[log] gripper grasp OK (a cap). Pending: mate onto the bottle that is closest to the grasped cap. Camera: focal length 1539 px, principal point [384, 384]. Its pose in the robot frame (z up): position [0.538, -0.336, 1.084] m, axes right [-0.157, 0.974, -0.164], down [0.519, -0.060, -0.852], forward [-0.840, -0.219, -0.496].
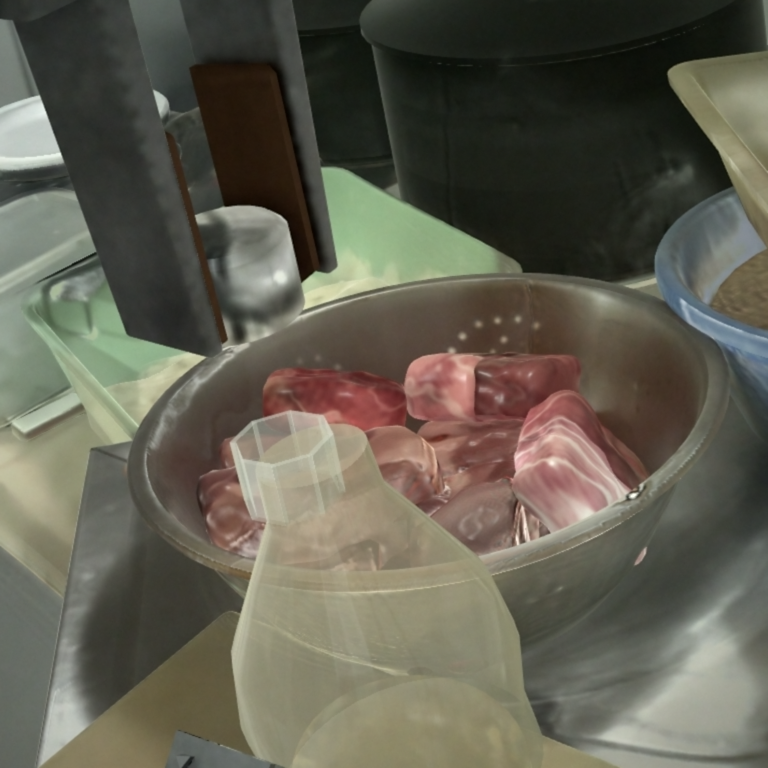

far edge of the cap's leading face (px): [232, 284]
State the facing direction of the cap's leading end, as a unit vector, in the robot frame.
[-0.01, 0.01, -1.00]
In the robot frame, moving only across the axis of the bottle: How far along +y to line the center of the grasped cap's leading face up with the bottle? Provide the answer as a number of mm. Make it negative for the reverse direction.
3.2
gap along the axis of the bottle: 32.7 mm
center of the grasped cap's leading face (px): [239, 312]
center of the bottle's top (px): [280, 437]
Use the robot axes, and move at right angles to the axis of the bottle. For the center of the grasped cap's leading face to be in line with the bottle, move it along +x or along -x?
+x
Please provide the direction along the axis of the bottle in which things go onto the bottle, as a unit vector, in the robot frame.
[0.00, 0.00, -1.00]
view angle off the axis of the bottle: 59.1 degrees
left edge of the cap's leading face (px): [173, 328]
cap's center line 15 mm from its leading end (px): [223, 252]
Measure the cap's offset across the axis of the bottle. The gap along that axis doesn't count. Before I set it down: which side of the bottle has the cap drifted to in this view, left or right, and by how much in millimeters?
Left, 2.5 millimeters
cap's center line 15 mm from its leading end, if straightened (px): [224, 252]
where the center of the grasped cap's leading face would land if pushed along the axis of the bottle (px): [268, 435]
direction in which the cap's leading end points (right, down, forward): [0.18, 0.85, 0.50]
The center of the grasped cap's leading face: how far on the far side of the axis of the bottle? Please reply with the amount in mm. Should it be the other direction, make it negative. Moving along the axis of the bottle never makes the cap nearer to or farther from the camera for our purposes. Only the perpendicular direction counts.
2.3
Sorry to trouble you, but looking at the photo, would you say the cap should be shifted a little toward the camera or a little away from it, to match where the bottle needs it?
toward
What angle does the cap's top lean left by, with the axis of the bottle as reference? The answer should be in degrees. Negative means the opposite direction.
0.7
